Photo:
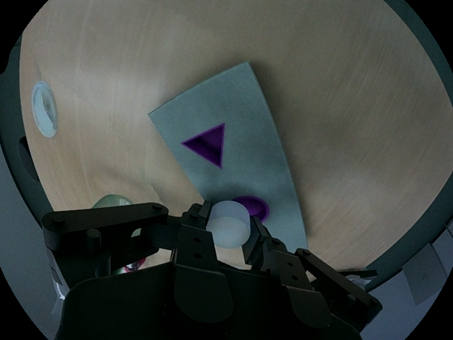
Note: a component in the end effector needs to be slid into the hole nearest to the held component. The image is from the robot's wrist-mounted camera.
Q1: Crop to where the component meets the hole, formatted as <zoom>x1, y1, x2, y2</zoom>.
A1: <zoom>170, 160, 290, 280</zoom>
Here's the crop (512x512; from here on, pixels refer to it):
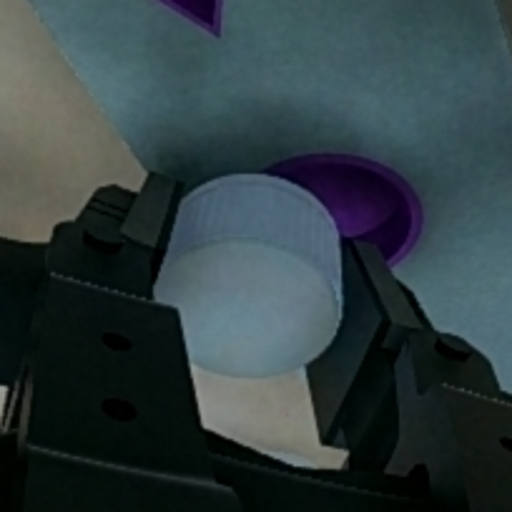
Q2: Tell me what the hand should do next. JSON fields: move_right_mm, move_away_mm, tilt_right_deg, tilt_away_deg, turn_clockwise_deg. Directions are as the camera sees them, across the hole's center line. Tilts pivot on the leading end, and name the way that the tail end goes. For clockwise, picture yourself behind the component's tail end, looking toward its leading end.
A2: {"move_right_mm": 13.2, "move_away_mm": 4.4, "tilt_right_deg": -1, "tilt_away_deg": 14, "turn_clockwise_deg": 0}
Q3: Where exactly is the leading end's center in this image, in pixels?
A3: (252, 249)
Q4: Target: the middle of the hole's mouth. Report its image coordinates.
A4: (326, 225)
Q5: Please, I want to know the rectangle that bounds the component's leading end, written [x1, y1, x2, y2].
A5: [165, 172, 340, 315]
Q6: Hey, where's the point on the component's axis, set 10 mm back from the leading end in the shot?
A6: (248, 284)
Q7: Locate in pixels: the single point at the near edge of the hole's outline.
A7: (332, 162)
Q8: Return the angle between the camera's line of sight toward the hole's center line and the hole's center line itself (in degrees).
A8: 47
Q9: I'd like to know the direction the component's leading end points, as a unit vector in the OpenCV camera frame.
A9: [0.08, -0.32, 0.94]
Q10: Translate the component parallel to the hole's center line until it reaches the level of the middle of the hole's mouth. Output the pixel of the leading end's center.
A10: (256, 206)
